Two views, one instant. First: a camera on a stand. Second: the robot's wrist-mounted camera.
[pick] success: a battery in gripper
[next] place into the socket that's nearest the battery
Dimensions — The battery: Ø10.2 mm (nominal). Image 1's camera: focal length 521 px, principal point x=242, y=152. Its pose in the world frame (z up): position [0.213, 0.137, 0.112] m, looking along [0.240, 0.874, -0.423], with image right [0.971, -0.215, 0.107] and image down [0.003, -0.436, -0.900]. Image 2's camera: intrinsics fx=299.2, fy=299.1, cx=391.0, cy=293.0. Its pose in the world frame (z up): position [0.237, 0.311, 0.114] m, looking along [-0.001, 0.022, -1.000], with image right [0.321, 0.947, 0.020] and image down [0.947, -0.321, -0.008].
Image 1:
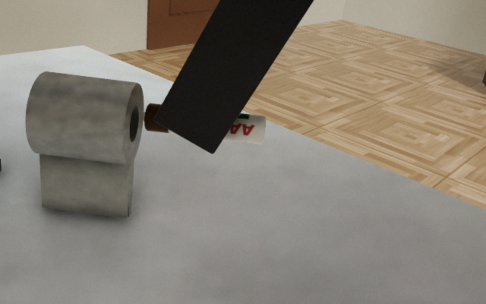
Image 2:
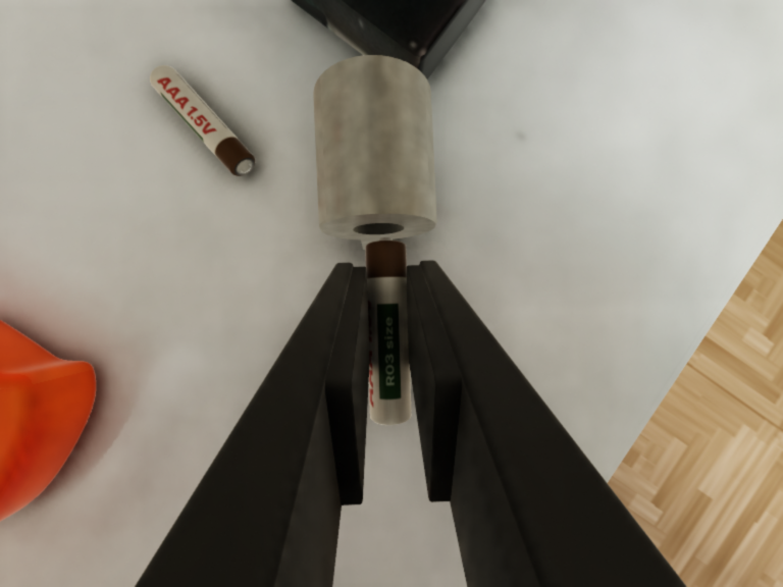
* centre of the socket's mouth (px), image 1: x=134, y=124
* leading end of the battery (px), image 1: x=143, y=116
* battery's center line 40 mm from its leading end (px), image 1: x=252, y=128
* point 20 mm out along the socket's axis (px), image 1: x=188, y=130
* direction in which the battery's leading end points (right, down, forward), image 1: [-0.99, -0.11, 0.03]
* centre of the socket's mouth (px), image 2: x=378, y=229
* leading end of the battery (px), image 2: x=385, y=238
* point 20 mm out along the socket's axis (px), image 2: x=381, y=306
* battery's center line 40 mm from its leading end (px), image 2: x=390, y=400
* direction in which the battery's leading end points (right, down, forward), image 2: [-0.03, -1.00, 0.03]
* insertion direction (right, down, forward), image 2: [-0.04, -1.00, 0.01]
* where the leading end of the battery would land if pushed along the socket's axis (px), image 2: x=384, y=226
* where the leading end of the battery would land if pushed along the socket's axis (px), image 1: x=135, y=115
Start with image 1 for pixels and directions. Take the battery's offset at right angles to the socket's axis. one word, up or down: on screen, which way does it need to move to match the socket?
down
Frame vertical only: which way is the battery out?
Toward the top
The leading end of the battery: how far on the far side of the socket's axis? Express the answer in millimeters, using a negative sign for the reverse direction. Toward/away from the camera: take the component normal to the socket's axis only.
0
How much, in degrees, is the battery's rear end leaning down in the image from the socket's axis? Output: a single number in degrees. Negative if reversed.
-1
